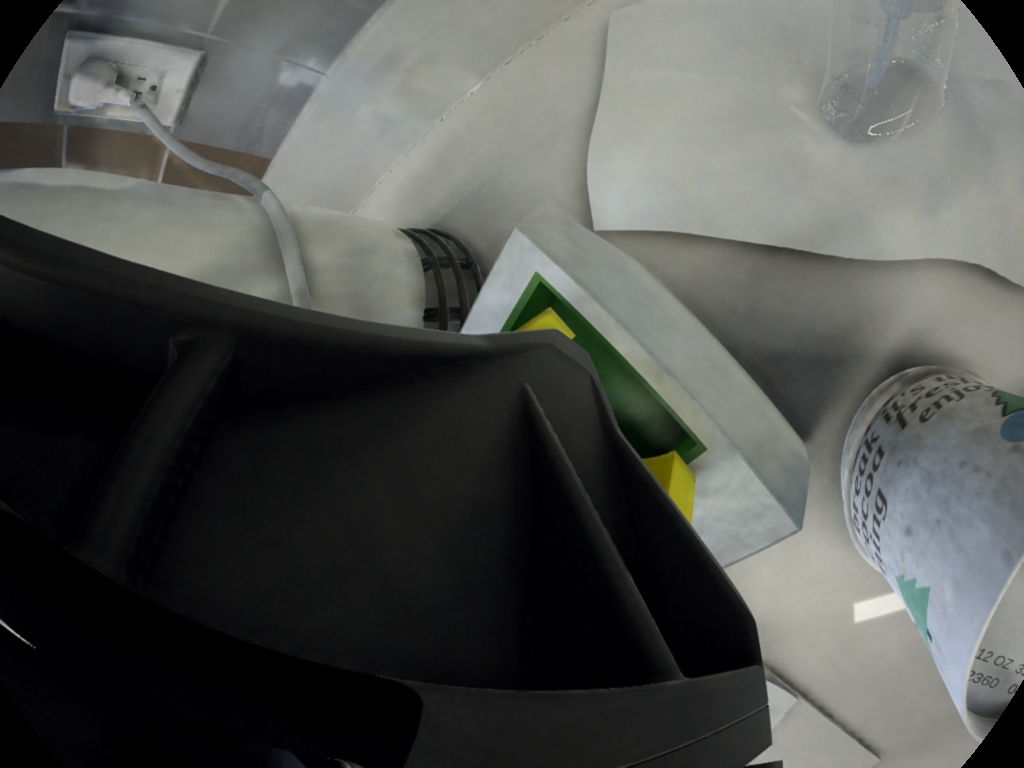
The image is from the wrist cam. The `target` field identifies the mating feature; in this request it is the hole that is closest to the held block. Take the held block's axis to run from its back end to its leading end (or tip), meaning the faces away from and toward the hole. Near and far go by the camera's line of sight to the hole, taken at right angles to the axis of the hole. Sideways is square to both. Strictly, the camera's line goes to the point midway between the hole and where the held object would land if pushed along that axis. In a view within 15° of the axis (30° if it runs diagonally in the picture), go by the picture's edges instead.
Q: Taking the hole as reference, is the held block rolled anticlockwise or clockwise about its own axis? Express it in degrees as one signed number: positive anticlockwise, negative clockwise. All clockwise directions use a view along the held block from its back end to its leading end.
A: -8
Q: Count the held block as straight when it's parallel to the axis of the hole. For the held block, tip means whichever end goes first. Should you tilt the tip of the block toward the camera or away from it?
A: toward
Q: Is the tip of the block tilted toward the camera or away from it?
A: away
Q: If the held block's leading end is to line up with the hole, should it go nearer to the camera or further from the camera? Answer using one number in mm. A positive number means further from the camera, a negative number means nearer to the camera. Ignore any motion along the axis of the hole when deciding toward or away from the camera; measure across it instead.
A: 1.2
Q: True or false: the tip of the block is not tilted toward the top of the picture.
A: False
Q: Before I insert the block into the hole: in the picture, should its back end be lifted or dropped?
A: Lifted
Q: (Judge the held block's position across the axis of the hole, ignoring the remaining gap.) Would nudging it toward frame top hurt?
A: No
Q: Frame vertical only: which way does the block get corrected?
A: Toward the top
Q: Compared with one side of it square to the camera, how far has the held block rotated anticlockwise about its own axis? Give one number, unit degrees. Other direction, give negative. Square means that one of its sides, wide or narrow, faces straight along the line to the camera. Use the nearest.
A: -21
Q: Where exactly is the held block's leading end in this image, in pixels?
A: [588, 423]
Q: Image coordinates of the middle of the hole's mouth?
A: [585, 394]
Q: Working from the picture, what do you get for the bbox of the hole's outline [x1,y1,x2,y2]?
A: [494, 280, 697, 498]
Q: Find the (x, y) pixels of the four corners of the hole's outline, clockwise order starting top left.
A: [540, 280], [697, 444], [623, 498], [494, 354]
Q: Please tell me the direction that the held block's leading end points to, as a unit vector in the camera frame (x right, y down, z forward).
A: [0.42, -0.37, 0.83]
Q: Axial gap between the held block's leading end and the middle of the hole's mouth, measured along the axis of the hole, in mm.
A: 8.6 mm
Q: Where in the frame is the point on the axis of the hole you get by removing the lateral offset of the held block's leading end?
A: [570, 405]
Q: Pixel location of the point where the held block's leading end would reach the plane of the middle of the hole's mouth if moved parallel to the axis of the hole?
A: [602, 411]
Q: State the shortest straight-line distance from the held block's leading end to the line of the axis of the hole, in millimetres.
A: 7.4
